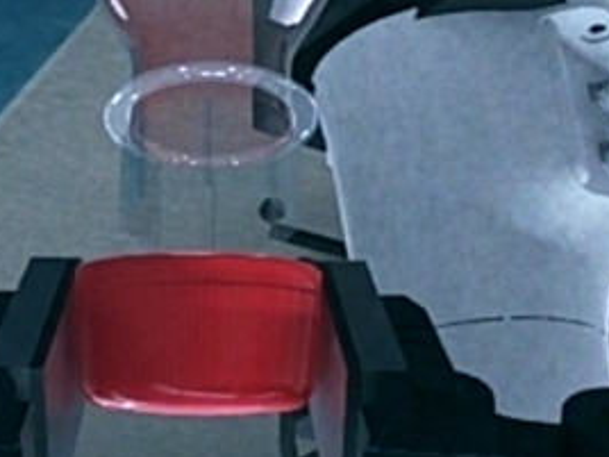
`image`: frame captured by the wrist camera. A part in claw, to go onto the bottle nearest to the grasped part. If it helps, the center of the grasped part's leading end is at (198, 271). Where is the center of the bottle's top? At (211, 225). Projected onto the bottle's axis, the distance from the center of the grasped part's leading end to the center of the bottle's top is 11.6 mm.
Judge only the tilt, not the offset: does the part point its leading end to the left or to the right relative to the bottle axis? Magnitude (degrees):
0°
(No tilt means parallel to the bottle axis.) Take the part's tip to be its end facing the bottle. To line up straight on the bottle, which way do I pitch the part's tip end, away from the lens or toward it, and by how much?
Away from the lens, 13°
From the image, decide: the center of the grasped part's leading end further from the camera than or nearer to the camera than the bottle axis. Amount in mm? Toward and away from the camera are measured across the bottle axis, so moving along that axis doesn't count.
Nearer, 11.8 mm
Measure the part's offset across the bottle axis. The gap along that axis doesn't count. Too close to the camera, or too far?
Too close.
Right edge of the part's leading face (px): (321, 272)
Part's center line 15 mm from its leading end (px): (197, 387)
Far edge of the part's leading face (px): (199, 287)
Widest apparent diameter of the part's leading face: 247 px
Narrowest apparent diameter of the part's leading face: 36 px
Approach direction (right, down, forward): [-0.01, -0.87, 0.49]
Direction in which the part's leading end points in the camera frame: [0.00, -0.96, 0.28]
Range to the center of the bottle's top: 16.7 cm
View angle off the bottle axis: 66°
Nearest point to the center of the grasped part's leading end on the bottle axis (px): (211, 302)
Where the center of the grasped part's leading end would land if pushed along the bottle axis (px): (198, 190)
